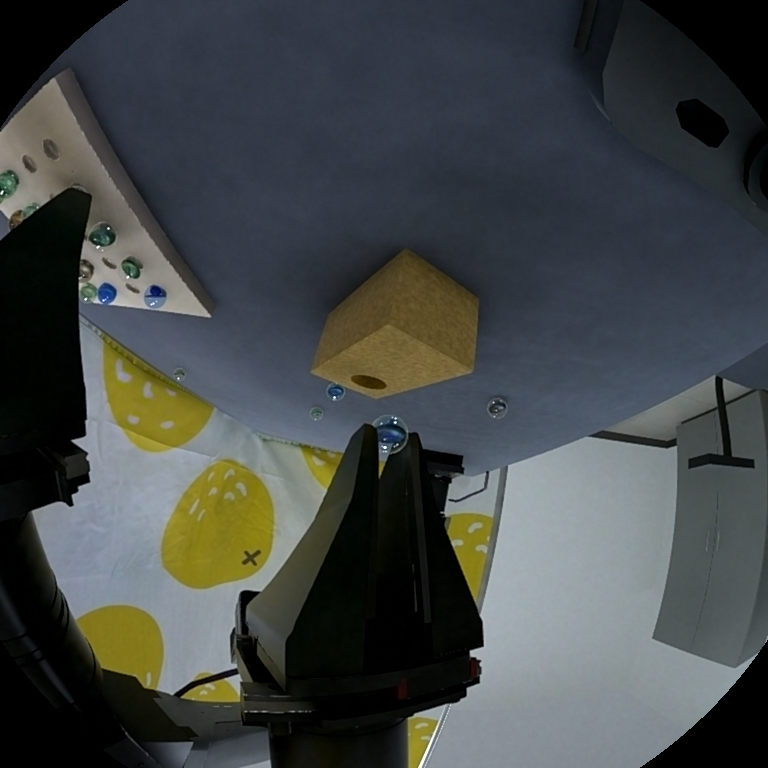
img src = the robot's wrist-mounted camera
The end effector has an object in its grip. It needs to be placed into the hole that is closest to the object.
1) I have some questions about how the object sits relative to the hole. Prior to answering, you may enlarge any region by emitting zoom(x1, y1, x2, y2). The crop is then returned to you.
zoom(340, 310, 530, 500)
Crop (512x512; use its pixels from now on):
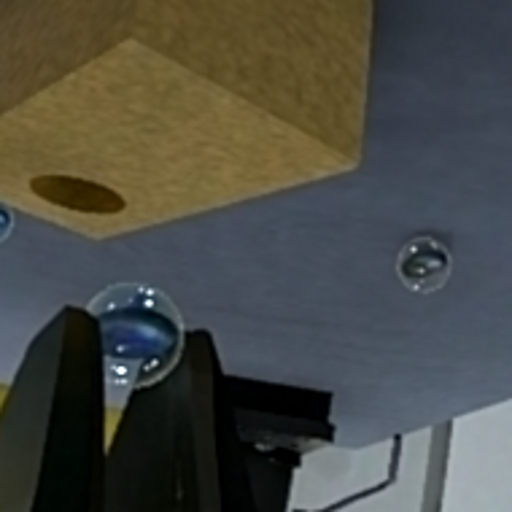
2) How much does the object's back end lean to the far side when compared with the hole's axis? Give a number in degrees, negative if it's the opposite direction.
-24
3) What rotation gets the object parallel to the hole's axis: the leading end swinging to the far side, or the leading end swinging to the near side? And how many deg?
24 degrees to the near side
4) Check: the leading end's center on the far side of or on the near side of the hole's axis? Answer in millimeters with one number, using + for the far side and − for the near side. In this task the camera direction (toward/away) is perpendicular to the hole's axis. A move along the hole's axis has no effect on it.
-10
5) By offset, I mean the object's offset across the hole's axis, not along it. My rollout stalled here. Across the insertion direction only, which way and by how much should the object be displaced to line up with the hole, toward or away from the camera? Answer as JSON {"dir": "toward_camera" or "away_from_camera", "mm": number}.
{"dir": "away_from_camera", "mm": 10}
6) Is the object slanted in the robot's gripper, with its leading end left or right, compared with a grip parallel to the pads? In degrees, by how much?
4 degrees right
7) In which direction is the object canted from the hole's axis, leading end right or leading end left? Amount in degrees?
8 degrees left
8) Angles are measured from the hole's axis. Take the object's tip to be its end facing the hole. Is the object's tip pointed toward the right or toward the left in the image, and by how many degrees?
Toward the left, 8°
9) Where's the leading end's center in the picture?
x=131, y=293
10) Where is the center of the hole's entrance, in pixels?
x=77, y=195
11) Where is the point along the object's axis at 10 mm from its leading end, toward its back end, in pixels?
x=131, y=353
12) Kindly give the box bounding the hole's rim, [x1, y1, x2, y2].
[29, 174, 126, 214]
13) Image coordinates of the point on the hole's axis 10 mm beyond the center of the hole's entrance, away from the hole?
x=63, y=255
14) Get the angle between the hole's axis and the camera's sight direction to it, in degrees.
71
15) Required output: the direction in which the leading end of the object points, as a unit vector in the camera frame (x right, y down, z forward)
[0.00, -0.73, 0.68]
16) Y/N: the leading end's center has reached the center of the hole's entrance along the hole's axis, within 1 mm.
no
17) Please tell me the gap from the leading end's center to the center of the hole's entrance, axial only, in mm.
16
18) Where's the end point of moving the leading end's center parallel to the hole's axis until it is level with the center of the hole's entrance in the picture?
x=152, y=188
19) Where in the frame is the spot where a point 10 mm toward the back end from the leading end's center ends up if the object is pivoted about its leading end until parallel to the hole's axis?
x=116, y=362
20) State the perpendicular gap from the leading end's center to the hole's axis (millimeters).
15
